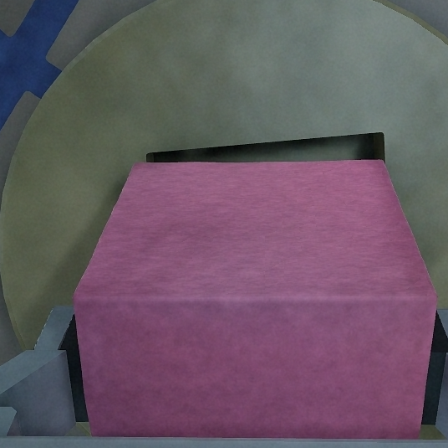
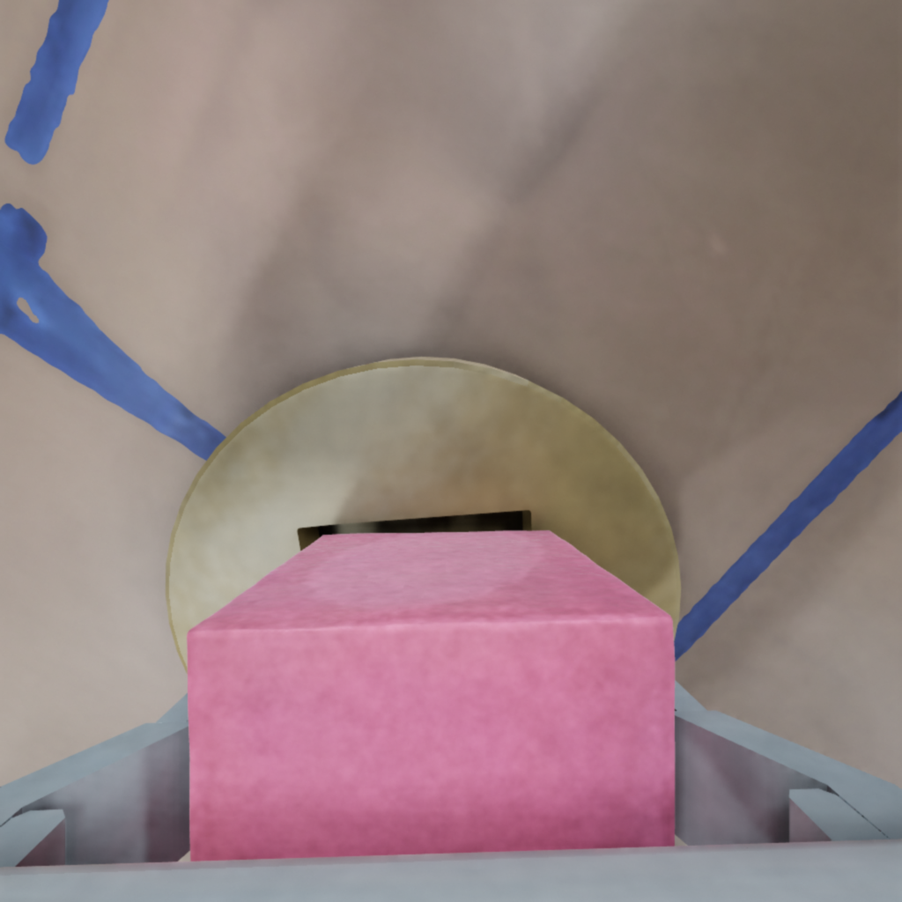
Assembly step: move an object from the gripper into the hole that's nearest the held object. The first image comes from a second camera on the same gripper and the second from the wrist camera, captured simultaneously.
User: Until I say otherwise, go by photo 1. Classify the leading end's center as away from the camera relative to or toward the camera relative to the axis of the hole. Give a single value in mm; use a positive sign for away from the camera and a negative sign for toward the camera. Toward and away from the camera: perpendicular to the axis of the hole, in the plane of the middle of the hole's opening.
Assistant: -0.8

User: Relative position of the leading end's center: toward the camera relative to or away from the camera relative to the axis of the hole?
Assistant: Toward
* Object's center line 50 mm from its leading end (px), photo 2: [434, 813]
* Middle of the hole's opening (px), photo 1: [271, 259]

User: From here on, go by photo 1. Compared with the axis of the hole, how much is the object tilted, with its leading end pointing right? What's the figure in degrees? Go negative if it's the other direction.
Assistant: 3

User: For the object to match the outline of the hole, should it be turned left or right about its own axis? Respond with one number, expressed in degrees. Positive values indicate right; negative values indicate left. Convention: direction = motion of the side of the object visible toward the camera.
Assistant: -4

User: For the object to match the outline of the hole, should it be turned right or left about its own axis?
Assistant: Left
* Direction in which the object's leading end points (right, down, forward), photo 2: [-0.02, 0.01, 1.00]

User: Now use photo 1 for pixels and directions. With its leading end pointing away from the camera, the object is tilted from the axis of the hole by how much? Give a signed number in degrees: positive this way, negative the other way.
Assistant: -14
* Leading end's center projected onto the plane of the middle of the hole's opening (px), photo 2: [438, 622]
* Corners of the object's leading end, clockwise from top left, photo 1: [129, 159], [383, 158], [366, 364], [147, 364]
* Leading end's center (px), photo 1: [256, 268]
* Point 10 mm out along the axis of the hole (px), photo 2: [421, 646]
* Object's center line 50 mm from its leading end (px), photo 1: [256, 407]
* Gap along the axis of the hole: 9.7 mm
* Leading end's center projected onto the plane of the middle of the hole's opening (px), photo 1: [255, 258]
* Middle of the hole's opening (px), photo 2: [423, 621]
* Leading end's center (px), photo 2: [437, 646]
